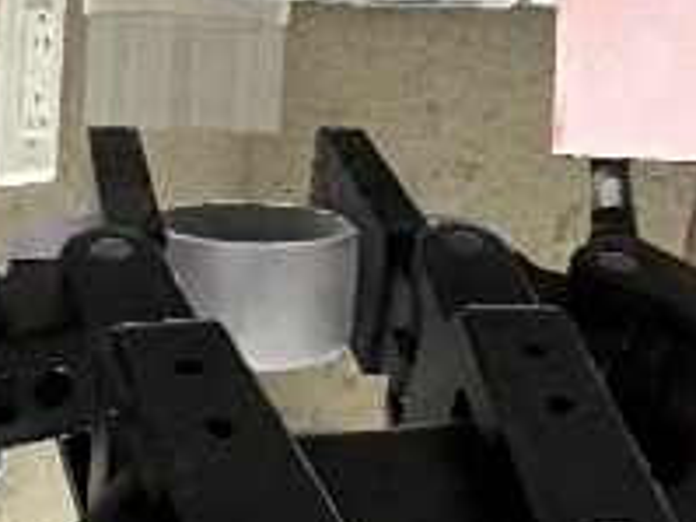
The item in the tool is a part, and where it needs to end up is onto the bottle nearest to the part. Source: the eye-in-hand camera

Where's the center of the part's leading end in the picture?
(249, 221)
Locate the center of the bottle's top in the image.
(179, 128)
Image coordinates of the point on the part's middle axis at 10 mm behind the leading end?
(245, 291)
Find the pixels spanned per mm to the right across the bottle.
7.9
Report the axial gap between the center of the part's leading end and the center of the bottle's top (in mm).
12.7 mm
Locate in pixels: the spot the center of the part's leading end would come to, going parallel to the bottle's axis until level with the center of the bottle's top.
(255, 129)
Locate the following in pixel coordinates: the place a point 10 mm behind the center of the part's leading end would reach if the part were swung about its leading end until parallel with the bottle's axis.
(244, 293)
